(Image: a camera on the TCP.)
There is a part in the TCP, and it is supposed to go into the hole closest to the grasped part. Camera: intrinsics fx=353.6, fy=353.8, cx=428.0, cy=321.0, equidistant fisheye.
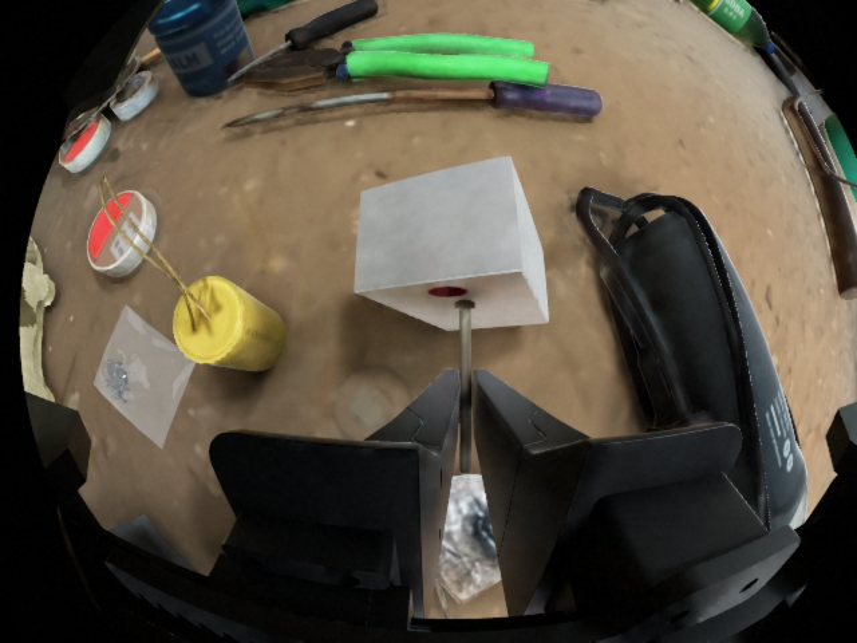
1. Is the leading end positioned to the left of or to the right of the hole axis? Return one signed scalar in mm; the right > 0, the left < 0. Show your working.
Leading end at x=464, y=300, hole at x=448, y=291
Gap along the axis ≈ 1.8 mm
Pushed straight in, it lands at x=464, y=295
Its miss has a component of 16.3 px to the right
Scale that way ≈ 3.13 px/mm
Offset = 16.3 / 3.13 = 5.2 mm
Answer: 5.2
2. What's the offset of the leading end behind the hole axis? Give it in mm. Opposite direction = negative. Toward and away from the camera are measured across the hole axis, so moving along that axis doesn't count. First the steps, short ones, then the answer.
Leading end at x=464, y=300, hole at x=448, y=291
Gap along the axis ≈ 1.8 mm
Pushed straight in, it lands at x=464, y=295
Its miss has a component of 3.7 px away from the viewer
Scale that way ≈ 0.83 px/mm
Offset = 3.7 / 0.83 = 4.5 mm
Answer: 4.5
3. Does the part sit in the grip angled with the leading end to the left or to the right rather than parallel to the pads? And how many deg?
1 deg left
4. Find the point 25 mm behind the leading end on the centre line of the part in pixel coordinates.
x=465, y=378
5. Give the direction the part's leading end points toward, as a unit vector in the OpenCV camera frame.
[0.00, -0.98, 0.18]
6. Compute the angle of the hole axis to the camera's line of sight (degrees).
74
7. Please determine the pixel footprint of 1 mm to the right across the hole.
3.2
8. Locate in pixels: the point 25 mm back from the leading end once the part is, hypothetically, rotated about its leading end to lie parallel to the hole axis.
x=466, y=378
